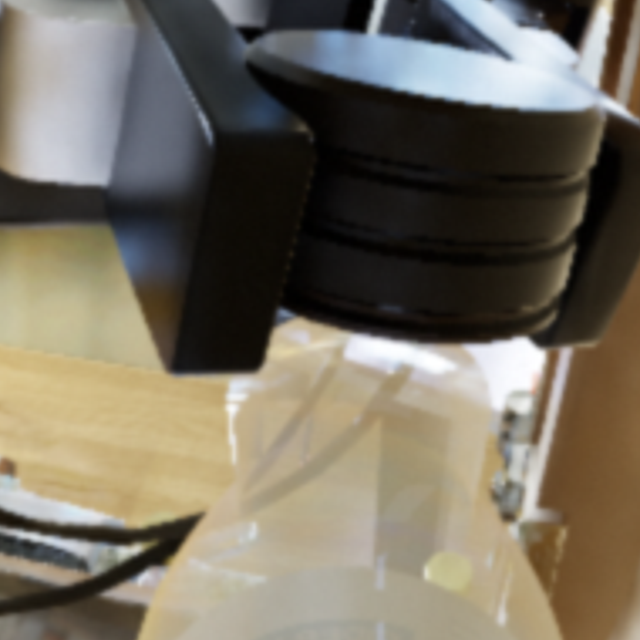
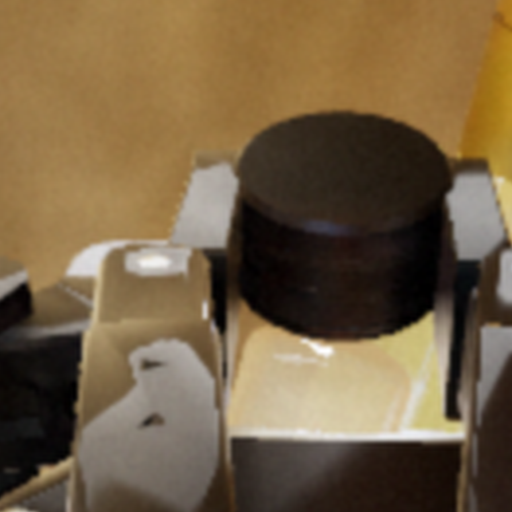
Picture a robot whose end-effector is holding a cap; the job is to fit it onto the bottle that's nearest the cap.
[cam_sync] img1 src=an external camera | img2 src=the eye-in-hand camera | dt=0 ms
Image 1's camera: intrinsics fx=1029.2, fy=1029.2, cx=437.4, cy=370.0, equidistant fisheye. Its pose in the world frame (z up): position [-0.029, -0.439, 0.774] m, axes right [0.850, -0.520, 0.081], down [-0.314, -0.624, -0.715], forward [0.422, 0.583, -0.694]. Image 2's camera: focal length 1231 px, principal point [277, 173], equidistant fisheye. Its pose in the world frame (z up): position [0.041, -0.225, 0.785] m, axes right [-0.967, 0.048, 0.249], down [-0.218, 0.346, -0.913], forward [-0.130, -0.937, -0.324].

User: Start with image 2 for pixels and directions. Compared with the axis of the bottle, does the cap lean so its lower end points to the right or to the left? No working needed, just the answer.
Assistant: right

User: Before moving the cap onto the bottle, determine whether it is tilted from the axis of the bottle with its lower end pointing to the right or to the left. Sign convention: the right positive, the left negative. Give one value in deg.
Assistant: 12

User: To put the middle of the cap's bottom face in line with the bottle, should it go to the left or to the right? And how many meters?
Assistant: right, 0.0023 m

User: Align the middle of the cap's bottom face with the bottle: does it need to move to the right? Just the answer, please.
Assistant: yes

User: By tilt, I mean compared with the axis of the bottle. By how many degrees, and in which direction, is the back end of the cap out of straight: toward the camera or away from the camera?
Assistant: 15°, toward the camera

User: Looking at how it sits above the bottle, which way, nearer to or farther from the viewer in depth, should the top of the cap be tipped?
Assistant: Away from the viewer

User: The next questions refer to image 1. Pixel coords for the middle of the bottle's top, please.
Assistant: [360, 394]

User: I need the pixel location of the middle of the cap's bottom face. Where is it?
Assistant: [389, 271]

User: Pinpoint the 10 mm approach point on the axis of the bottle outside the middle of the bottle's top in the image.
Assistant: [363, 314]

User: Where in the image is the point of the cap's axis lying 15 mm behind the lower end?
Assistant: [420, 101]

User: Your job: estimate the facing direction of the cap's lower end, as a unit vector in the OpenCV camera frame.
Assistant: [-0.18, 0.89, 0.43]

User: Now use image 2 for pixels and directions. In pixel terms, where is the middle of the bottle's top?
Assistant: [329, 365]

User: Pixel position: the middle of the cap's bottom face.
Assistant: [340, 274]

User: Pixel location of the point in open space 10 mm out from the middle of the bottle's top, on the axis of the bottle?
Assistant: [348, 305]

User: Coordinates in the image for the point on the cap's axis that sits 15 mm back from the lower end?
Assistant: [343, 183]

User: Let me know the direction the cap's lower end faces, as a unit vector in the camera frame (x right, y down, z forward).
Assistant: [0.00, 0.84, 0.54]

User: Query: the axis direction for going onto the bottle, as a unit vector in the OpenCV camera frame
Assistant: [-0.25, 0.91, 0.32]

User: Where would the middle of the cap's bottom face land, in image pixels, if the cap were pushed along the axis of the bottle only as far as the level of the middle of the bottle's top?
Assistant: [313, 361]

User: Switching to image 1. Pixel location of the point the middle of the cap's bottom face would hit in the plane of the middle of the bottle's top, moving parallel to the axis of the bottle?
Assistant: [382, 387]

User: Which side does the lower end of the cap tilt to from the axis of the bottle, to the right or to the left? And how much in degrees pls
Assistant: left, 6°
